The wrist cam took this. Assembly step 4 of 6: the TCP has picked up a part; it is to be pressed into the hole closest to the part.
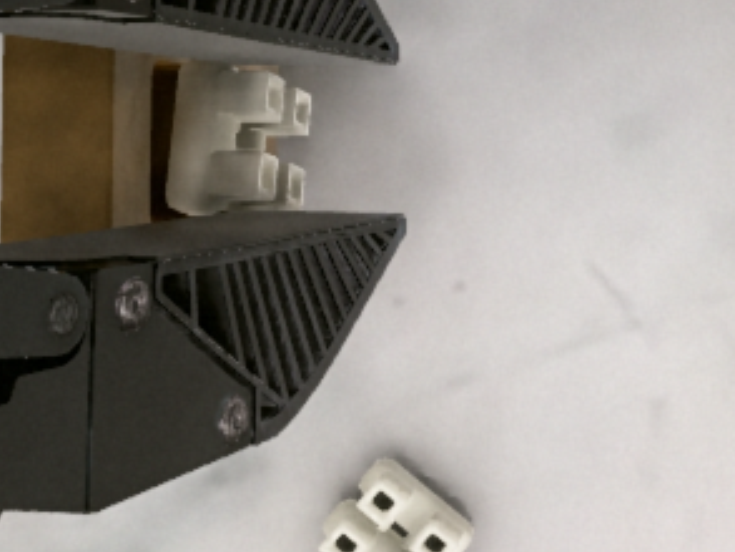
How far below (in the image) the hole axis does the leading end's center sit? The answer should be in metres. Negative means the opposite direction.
-0.0002
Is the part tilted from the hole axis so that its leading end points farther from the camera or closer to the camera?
Farther
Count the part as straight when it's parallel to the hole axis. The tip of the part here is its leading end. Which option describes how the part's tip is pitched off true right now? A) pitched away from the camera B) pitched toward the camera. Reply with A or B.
A
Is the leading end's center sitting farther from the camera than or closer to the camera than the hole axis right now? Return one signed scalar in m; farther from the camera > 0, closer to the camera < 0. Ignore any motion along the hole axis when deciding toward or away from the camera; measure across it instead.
-0.0031
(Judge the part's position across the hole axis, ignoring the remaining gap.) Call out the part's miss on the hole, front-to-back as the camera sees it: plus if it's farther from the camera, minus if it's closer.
-3.1 mm
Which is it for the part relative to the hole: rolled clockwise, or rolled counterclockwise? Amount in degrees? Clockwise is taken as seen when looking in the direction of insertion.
Clockwise, 12°
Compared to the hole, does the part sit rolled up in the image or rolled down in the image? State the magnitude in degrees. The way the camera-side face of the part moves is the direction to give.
Up, 12°
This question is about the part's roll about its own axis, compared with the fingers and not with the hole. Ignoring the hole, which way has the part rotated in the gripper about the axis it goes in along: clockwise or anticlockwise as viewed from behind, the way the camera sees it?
clockwise
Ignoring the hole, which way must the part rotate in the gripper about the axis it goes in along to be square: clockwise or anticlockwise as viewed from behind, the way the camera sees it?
anticlockwise
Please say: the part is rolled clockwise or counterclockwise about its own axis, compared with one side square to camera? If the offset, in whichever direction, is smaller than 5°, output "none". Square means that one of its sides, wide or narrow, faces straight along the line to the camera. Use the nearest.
Clockwise
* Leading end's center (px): (194, 143)
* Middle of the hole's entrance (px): (176, 144)
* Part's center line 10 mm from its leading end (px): (259, 142)
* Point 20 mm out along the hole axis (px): (310, 144)
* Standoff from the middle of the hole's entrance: 0.0038 m
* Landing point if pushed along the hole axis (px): (168, 143)
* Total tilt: 8°
